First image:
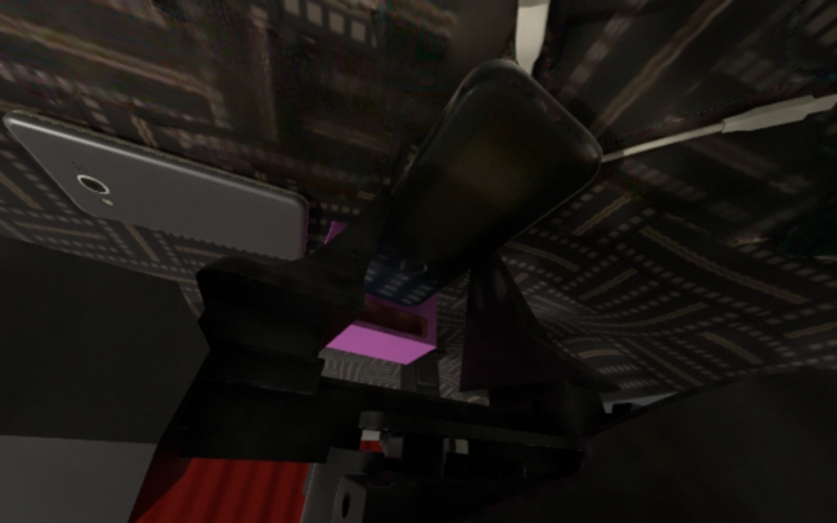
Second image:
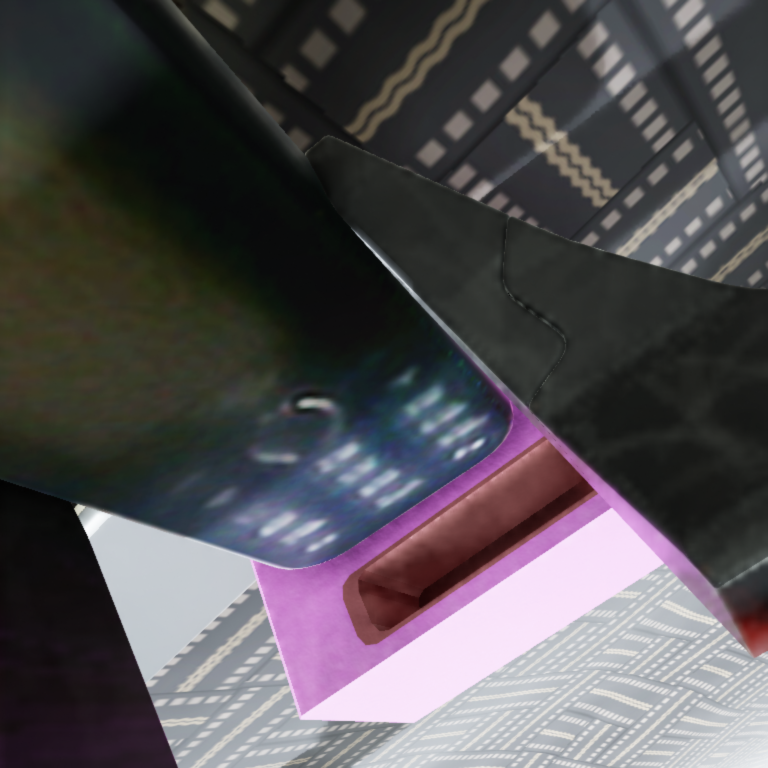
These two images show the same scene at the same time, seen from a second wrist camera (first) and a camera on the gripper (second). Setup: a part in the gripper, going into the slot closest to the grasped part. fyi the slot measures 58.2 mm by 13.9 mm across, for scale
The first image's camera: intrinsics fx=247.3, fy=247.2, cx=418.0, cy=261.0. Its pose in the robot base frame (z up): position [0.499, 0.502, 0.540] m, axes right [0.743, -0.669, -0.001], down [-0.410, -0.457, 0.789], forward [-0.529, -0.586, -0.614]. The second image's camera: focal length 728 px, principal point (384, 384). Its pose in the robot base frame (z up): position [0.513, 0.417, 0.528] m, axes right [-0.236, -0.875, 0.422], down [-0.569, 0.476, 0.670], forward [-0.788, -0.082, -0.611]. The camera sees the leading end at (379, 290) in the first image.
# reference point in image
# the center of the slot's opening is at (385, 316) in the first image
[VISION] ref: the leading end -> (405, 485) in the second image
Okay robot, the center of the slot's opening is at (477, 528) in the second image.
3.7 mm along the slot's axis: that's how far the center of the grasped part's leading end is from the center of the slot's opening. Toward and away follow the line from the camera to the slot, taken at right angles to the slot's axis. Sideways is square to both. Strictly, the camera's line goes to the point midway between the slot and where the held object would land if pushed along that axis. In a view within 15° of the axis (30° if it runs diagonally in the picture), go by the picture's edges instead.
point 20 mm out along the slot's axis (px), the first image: (397, 303)
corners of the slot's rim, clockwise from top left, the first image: (345, 294), (423, 318), (422, 336), (339, 314)
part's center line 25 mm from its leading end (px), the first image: (395, 273)
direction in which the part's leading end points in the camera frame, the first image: [-0.52, 0.50, 0.69]
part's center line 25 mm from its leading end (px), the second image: (344, 447)
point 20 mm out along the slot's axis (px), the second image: (429, 503)
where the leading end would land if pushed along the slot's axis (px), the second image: (414, 490)
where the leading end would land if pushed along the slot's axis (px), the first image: (377, 293)
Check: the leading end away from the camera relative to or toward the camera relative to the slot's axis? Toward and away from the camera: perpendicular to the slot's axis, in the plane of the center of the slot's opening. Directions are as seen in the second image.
away
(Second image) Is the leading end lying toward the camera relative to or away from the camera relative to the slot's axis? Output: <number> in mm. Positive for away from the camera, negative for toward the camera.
+17
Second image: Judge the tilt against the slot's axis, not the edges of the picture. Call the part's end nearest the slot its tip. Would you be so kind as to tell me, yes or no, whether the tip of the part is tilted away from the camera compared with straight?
Yes
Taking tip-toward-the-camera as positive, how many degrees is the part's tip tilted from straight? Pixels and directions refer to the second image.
-3 degrees
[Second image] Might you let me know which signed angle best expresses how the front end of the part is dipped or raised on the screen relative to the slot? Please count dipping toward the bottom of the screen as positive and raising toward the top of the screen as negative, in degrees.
+2°
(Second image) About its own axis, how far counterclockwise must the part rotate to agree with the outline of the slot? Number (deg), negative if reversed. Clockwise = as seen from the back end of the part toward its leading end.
+1
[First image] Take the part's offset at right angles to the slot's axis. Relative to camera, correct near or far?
Near
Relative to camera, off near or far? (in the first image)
Far
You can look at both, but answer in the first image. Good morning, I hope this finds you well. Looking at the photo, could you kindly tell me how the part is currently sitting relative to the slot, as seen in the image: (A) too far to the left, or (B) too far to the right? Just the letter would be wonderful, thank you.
A
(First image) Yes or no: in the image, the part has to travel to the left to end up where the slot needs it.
No
